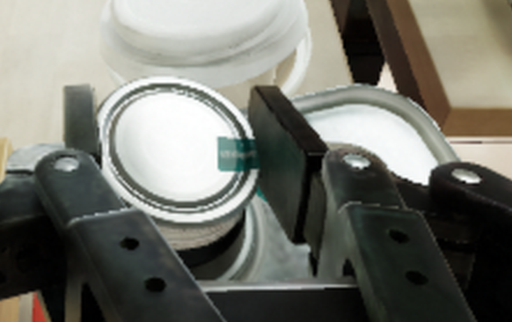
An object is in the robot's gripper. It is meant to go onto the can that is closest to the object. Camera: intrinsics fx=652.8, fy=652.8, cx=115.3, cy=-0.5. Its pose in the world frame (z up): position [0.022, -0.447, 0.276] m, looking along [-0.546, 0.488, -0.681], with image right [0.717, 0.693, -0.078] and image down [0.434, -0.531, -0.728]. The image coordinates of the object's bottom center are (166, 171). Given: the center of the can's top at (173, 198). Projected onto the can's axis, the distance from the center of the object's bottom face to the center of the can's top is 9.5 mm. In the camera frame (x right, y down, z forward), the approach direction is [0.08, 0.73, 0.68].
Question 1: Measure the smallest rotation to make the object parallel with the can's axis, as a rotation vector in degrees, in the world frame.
[8, -10, 0]
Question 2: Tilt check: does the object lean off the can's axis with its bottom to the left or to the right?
Left
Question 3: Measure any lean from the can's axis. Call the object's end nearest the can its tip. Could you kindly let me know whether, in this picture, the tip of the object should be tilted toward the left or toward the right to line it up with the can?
The tip should be tilted toward the right.
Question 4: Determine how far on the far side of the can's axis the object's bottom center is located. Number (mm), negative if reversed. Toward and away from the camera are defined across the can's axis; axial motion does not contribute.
+2.4
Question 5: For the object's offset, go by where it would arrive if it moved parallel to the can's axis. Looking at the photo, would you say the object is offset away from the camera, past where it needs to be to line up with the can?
Yes
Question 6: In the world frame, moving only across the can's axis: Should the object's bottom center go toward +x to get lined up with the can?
Yes
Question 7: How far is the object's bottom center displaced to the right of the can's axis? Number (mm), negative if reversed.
-1.7
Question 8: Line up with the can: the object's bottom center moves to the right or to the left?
Right
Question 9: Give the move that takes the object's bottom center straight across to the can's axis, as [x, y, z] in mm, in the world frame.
[2.9, -0.7, 0.0]
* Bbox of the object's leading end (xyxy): [83, 103, 247, 252]
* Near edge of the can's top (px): (176, 270)
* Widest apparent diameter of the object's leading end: 170 px
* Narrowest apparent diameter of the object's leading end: 142 px
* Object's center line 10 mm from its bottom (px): (174, 149)
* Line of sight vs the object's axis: 33.2°
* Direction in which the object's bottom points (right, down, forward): [-0.14, 0.71, 0.69]
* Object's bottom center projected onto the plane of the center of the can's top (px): (167, 190)
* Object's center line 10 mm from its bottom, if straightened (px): (165, 149)
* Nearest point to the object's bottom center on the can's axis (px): (173, 179)
